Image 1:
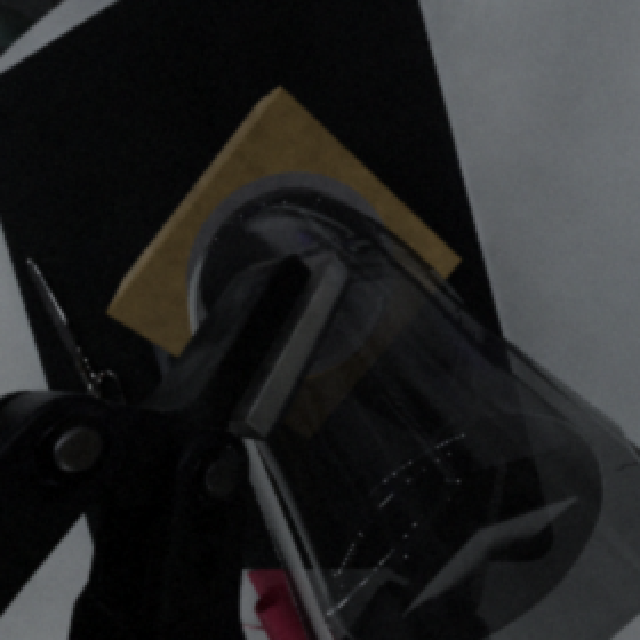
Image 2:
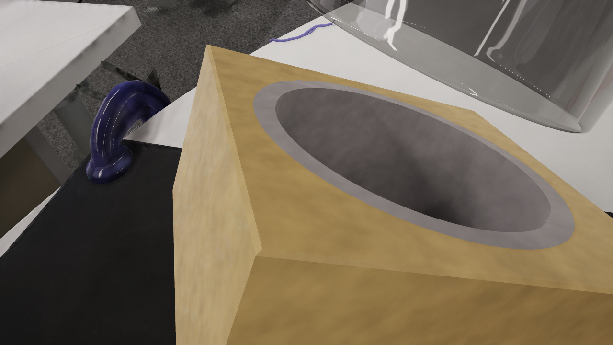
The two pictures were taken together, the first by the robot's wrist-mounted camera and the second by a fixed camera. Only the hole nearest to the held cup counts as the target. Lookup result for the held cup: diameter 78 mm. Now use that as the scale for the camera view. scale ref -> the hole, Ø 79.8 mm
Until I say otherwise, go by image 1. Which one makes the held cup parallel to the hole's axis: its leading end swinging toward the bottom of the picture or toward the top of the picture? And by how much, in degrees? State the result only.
down, 4 degrees

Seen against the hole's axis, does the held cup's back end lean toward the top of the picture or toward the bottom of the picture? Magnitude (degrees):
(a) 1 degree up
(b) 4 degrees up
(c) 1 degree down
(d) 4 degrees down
d

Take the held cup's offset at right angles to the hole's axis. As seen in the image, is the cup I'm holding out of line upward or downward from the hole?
upward
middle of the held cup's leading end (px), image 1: (295, 298)
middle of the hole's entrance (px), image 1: (295, 282)
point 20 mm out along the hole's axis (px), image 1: (306, 295)
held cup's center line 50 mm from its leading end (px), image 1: (342, 364)
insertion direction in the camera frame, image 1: [-0.22, -0.29, 0.93]
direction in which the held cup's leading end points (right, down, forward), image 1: [-0.27, -0.36, 0.89]
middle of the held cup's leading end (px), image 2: (439, 55)
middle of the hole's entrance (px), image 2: (411, 146)
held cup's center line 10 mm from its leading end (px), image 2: (460, 18)
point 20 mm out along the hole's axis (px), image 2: (441, 80)
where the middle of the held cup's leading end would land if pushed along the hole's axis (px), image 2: (399, 148)
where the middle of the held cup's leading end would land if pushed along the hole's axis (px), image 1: (281, 280)

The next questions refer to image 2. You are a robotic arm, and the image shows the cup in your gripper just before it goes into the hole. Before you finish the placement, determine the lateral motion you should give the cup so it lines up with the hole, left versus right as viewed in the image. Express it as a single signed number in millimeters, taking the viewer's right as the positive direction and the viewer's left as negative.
+2.9 mm
